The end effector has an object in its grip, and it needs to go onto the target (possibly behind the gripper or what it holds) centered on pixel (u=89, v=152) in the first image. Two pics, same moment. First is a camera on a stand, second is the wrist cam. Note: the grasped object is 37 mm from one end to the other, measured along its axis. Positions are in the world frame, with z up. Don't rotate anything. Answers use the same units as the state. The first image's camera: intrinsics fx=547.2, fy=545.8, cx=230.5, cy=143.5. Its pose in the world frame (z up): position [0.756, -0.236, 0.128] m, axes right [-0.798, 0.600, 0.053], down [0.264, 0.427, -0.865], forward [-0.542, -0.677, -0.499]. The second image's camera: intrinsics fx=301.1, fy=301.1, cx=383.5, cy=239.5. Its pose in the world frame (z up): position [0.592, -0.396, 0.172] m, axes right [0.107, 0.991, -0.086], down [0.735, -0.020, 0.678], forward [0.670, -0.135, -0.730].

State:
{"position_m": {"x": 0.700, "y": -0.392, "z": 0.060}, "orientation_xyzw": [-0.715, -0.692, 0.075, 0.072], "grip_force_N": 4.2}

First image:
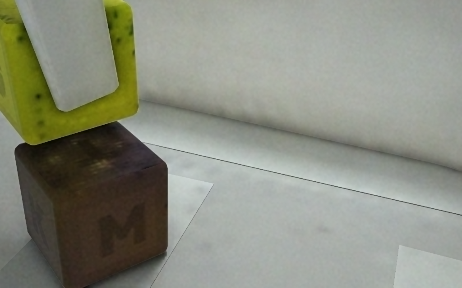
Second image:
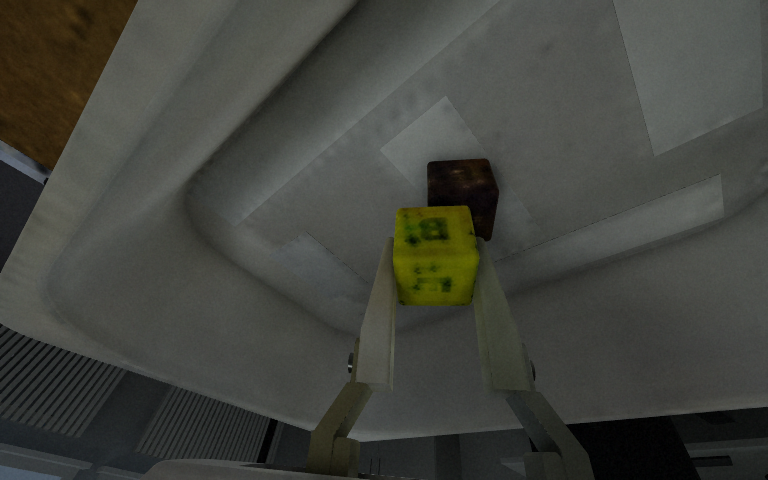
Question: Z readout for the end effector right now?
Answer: 0.060 m
